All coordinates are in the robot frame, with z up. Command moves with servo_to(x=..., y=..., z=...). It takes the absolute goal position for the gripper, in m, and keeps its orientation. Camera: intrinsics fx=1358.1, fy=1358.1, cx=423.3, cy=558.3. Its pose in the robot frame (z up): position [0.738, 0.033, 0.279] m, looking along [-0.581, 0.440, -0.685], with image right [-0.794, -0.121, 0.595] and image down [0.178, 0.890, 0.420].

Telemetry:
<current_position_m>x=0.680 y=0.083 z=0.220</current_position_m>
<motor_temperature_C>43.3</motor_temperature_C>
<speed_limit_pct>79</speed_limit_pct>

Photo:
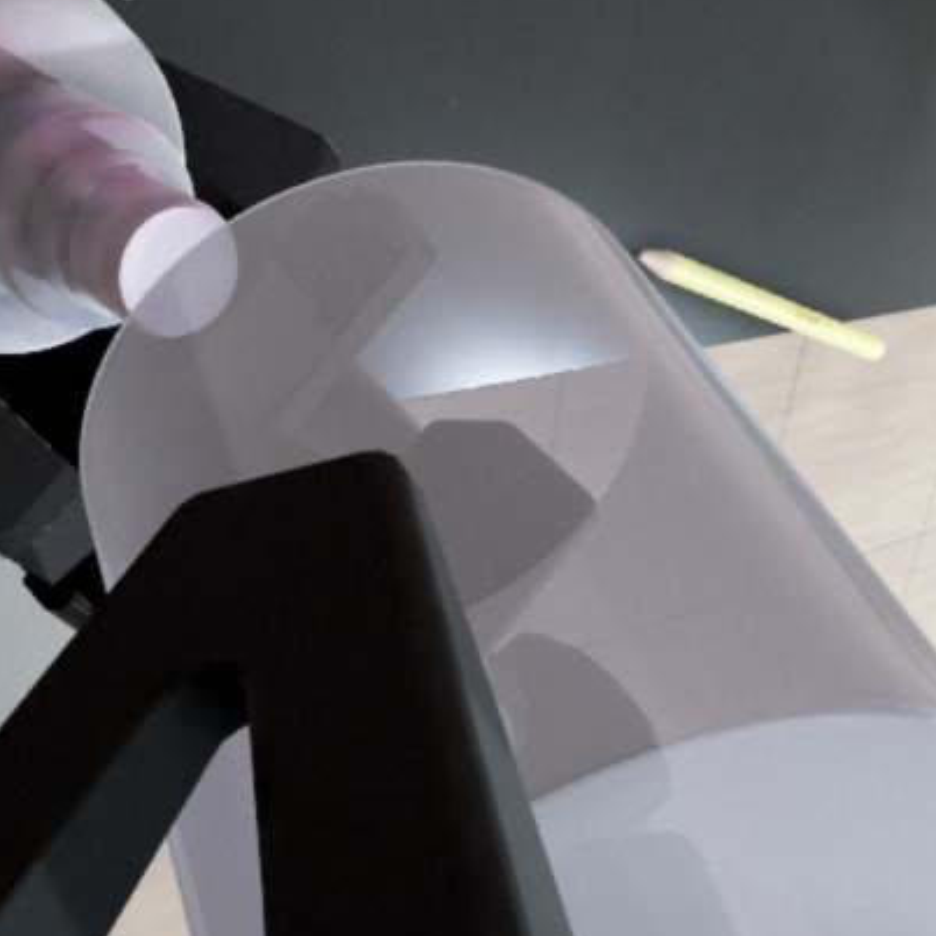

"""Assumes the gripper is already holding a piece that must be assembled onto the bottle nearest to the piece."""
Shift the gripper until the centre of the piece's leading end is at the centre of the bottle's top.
servo_to(x=0.679, y=0.079, z=0.182)
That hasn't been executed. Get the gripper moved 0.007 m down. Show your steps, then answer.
Now at x=0.680 y=0.083 z=0.220
Move by x=0.000 y=0.000 z=-0.007
x: 0.680 + 0.000 = 0.680
y: 0.083 + 0.000 = 0.083
z: 0.220 - 0.007 = 0.213
Answer: servo_to(x=0.680, y=0.083, z=0.213)
